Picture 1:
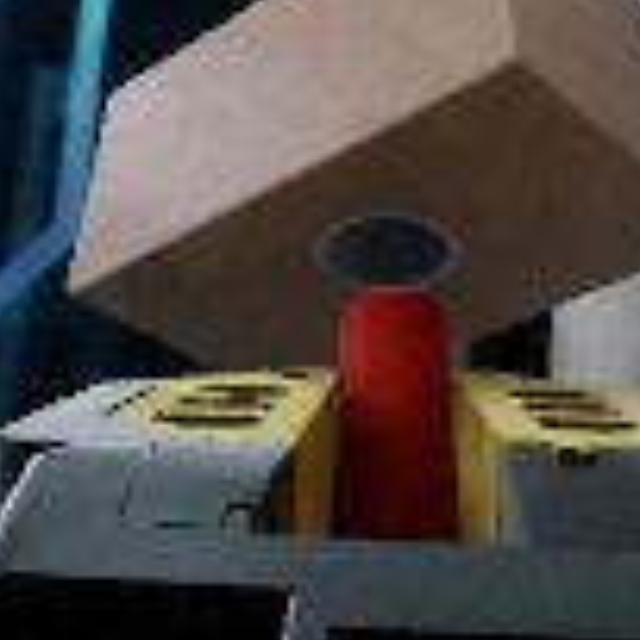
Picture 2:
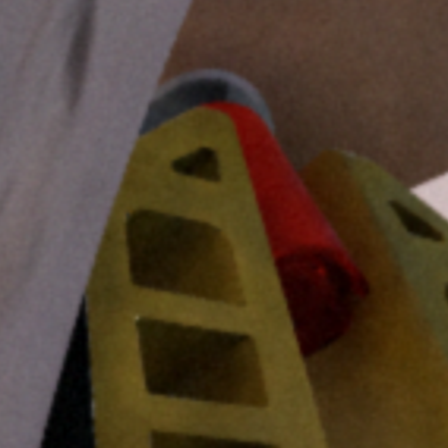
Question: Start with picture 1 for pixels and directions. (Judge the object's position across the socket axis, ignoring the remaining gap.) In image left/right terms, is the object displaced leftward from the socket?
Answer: No
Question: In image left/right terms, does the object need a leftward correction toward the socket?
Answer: Yes
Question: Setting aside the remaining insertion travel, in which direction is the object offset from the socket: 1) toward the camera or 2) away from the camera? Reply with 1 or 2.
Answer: 2
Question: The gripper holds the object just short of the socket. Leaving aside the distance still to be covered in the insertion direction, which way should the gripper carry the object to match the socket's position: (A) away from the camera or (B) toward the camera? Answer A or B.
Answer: B
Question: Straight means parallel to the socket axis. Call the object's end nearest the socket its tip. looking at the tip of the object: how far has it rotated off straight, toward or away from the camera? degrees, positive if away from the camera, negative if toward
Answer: +5°
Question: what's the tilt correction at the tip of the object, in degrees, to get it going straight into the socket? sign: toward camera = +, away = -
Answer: +5°
